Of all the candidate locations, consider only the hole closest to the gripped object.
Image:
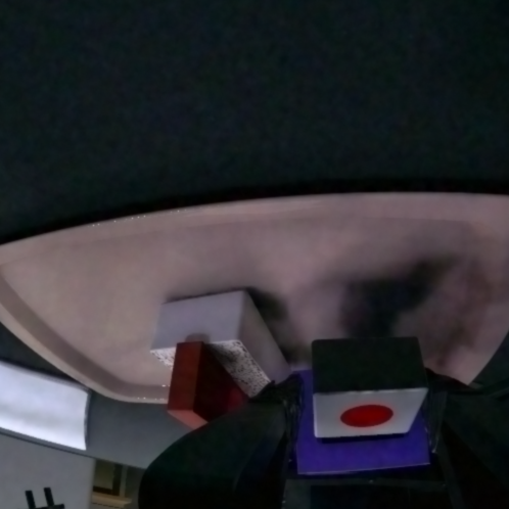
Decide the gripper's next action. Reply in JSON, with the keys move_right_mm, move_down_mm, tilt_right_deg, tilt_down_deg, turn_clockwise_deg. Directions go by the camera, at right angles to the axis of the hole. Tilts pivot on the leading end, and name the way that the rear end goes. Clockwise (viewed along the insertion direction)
{"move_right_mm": 0.4, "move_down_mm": 0.4, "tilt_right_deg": -4, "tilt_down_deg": 21, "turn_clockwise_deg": 0}
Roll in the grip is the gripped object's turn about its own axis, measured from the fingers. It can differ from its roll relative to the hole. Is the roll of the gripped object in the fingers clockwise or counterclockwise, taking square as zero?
counterclockwise
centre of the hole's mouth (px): x=361, y=415
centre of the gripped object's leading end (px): x=360, y=413
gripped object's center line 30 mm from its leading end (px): x=365, y=373
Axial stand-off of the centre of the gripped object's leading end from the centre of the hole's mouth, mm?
Unclear when looking along the axis: probably 2 to 19 mm. A side view would settle it.
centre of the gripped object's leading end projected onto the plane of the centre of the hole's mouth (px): x=360, y=414
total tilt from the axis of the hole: 22°
